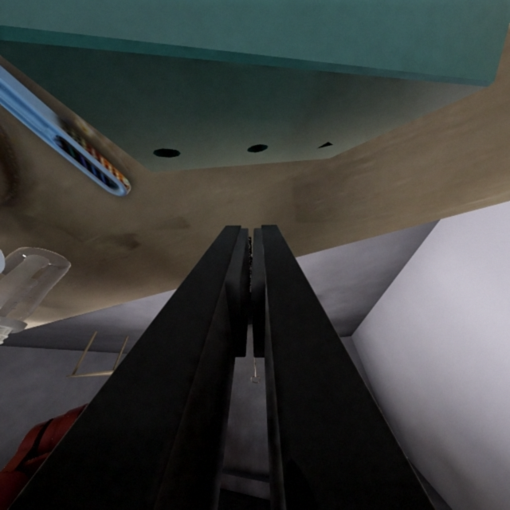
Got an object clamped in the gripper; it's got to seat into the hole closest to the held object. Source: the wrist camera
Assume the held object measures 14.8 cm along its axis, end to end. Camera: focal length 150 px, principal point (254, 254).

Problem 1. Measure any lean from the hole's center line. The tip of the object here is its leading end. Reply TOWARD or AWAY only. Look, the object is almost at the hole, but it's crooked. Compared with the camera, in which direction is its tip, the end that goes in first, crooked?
TOWARD
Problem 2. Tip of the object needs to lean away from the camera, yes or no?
Yes
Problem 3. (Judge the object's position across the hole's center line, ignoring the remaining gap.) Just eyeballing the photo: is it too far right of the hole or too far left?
It's too far left.
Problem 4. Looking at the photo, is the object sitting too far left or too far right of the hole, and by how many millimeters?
Too far left, 7 mm
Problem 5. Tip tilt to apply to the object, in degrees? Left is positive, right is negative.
+7°
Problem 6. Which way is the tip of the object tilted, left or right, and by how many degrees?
Right, 7 degrees
